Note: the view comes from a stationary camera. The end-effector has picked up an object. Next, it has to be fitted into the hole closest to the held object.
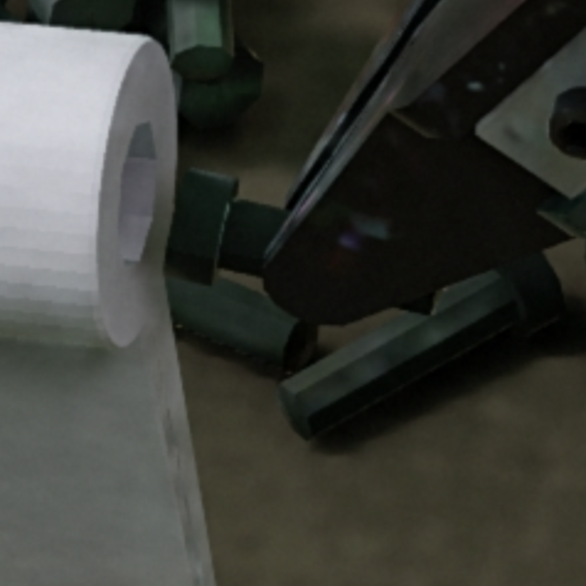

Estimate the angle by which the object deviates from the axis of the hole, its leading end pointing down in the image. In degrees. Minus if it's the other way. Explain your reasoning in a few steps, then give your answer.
Leading end at (176, 221)
10 mm back along its center line: (299, 249)
If it were straight, that would be at (298, 234)
The difference has a component of 15.0 px down in the image
At about 12.6 px/mm, that's 15.0 / 12.6 = 1.2 mm
Its back end leans asin(1.2 / 10) = 7° that way, so its leading end points up in the image
=> -7

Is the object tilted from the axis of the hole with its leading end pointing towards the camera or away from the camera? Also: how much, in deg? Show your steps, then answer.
If it were straight, the object would be seen about 76° from end-on
It's seen about 84° from end-on
Its back end leans 84 - 76 = 8° away from the camera, so its leading end points towards the camera
=> 8° towards

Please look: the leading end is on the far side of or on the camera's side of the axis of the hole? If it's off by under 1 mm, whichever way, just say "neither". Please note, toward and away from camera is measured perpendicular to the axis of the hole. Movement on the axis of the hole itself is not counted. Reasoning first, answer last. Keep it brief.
Leading end at (176, 221), hole at (137, 193)
Gap along the axis ≈ 3.0 mm
Pushed straight in, it lands at (140, 218)
Its miss has a component of 5.3 px away from the camera
Scale that way ≈ 3.02 px/mm
Offset = 5.3 / 3.02 = 1.8 mm
=> Far side

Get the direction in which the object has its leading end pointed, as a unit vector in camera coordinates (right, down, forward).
[-0.97, -0.22, 0.10]
